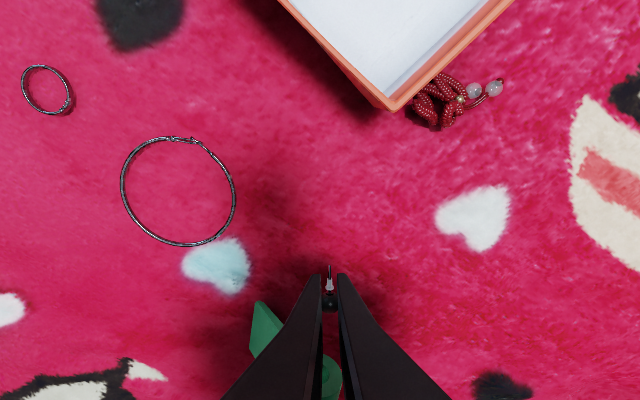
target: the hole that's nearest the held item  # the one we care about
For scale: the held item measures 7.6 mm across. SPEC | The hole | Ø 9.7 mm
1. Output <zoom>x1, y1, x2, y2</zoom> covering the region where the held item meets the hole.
<zoom>230, 230, 400, 400</zoom>
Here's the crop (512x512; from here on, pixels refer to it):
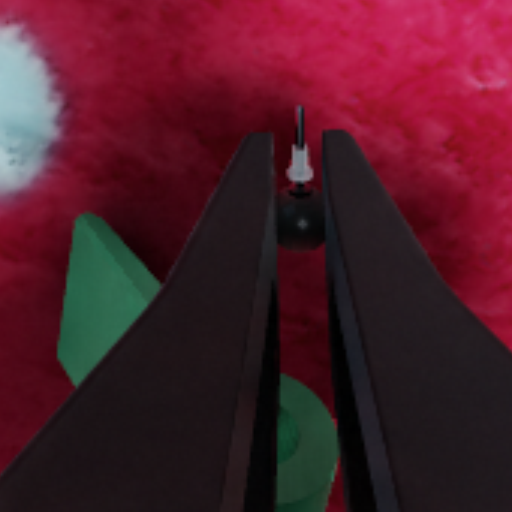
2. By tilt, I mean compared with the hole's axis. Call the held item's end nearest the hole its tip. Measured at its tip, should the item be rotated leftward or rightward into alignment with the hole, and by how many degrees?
Leftward, 11°
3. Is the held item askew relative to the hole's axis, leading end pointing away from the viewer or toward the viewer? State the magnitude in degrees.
Toward, 2°
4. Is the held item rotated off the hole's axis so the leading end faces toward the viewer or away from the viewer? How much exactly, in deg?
Toward, 2°
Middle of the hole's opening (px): (262, 430)
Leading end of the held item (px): (300, 246)
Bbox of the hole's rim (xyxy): [224, 398, 299, 465]
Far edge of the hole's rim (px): (269, 400)
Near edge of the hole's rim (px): (254, 463)
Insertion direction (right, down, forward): [-0.18, 0.93, 0.31]
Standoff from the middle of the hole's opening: 28 mm
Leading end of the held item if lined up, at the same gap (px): (304, 248)
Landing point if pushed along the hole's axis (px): (258, 428)
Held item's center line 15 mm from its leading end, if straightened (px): (325, 137)
